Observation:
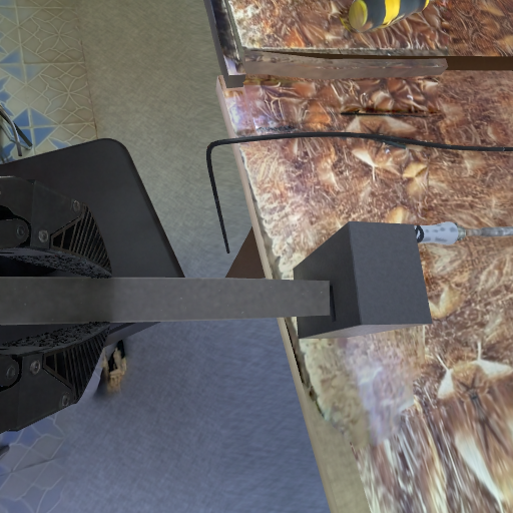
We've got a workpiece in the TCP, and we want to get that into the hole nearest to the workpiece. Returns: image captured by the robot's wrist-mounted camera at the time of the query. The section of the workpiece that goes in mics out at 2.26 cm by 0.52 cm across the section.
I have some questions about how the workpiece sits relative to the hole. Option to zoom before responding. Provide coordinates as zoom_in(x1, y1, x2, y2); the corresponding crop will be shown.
zoom_in(180, 190, 360, 370)
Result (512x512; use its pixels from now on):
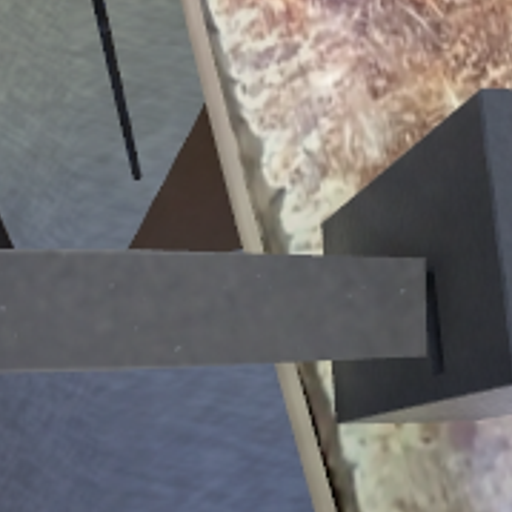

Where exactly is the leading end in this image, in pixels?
(421, 306)

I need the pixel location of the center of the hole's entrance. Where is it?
(433, 321)

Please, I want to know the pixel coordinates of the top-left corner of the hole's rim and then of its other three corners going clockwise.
(422, 272), (433, 266), (445, 373), (432, 376)

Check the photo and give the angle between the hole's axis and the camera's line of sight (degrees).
65°

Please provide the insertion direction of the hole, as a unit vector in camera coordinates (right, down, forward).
[0.98, 0.02, 0.21]

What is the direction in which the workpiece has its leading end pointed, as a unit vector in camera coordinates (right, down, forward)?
[0.98, 0.01, 0.21]

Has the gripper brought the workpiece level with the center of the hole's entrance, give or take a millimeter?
No

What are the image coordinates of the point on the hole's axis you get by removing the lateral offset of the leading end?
(420, 321)

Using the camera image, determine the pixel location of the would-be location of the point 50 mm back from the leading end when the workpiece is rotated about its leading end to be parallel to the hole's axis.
(202, 307)

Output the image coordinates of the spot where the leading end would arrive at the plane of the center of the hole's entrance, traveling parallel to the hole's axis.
(433, 306)

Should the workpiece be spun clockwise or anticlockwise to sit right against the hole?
anticlockwise

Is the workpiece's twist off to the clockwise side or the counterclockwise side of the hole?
clockwise

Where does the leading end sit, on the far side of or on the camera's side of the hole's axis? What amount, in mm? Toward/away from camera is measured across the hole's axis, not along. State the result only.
Camera's side, 0.6 mm
